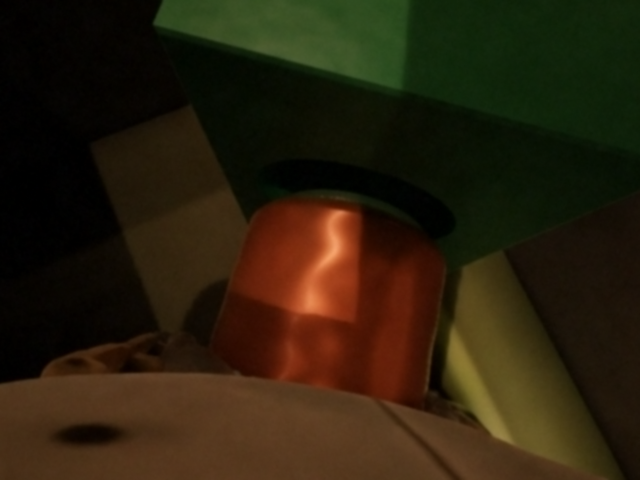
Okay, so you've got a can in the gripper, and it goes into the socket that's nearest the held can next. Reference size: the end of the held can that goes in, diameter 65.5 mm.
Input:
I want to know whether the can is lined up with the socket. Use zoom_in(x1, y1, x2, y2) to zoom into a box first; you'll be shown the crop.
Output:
zoom_in(210, 140, 540, 470)
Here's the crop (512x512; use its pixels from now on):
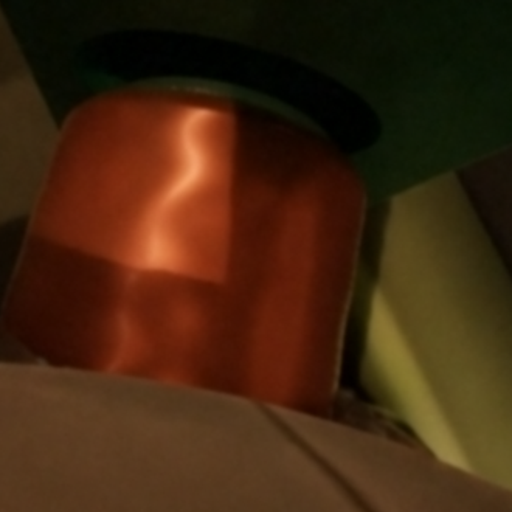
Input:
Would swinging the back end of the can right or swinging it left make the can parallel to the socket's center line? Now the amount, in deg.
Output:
1 degree left
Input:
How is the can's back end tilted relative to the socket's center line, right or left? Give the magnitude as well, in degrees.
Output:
1 degree right
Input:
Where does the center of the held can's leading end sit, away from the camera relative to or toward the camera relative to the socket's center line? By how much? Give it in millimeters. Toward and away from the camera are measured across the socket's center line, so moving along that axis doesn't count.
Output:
3.0 mm away
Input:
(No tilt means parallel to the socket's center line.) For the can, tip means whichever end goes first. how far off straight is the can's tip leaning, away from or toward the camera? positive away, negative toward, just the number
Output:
+5°
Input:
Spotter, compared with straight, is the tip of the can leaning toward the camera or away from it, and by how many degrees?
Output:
Away from the camera, 5°
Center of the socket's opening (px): [222, 105]
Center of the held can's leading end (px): [219, 128]
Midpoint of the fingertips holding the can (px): [141, 382]
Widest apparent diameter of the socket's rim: 318 px
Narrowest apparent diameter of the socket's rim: 104 px
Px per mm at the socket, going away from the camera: 1.5
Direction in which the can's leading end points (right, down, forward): [0.25, -0.92, 0.31]
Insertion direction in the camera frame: [0.26, -0.94, 0.23]
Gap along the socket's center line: 4.4 mm
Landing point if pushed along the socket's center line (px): [224, 110]
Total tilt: 5 degrees
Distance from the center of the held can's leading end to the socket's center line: 3.1 mm
